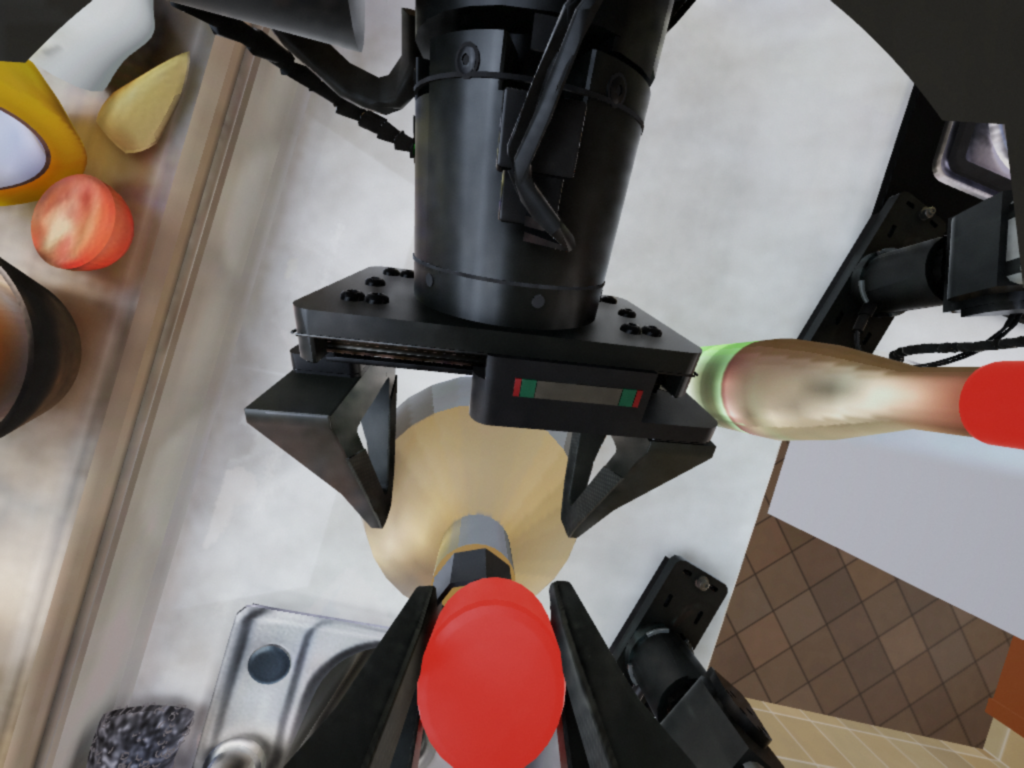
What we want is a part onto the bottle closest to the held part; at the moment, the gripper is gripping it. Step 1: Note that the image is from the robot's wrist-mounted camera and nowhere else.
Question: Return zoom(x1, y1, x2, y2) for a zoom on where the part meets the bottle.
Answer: zoom(370, 520, 600, 750)
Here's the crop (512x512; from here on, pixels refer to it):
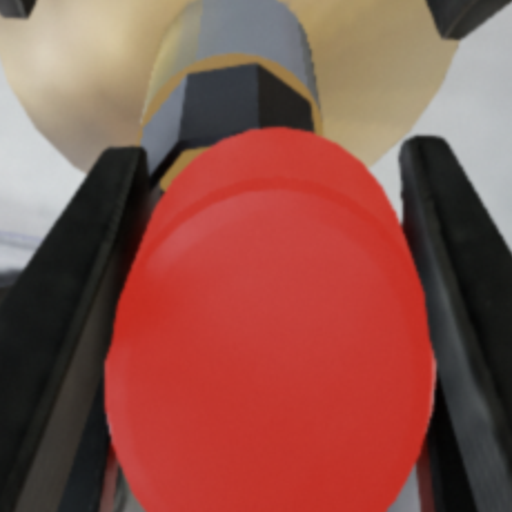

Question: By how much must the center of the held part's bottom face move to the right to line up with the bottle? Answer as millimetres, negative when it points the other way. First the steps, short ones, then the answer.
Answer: Leading end at (273, 269), bottle at (229, 228)
Gap along the axis ≈ 6.7 mm
Pushed straight on, it lands at (271, 228)
Its miss has a component of 42.1 px to the right
Scale that way ≈ 7.86 px/mm
Offset = 42.1 / 7.86 = 5.4 mm
So: -5.4

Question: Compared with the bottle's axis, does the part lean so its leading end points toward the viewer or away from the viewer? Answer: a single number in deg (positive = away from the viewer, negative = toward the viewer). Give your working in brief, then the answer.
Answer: If it were straight, the part would be seen about 40° from end-on
It's seen about 23° from end-on
Its tail end leans 40 - 23 = 17° toward the viewer, so its leading end points away from the viewer
So: 17

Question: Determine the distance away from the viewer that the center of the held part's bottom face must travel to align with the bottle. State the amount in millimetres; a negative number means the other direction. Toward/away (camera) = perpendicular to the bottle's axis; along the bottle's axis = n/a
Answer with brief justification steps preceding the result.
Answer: Leading end at (273, 269), bottle at (229, 228)
Gap along the axis ≈ 6.7 mm
Pushed straight on, it lands at (271, 228)
Its miss has a component of 3.3 px away from the viewer
Scale that way ≈ 7.57 px/mm
Offset = 3.3 / 7.57 = 0.4 mm
So: -0.4

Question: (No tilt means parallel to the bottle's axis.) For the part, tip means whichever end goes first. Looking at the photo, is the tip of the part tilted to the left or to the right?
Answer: To the right.

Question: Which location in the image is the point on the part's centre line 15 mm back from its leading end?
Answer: (272, 344)

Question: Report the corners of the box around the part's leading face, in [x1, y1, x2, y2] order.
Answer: [140, 124, 404, 428]

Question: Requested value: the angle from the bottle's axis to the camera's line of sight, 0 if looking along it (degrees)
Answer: 37

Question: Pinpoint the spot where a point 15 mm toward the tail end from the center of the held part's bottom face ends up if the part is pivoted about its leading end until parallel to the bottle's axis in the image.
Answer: (279, 389)
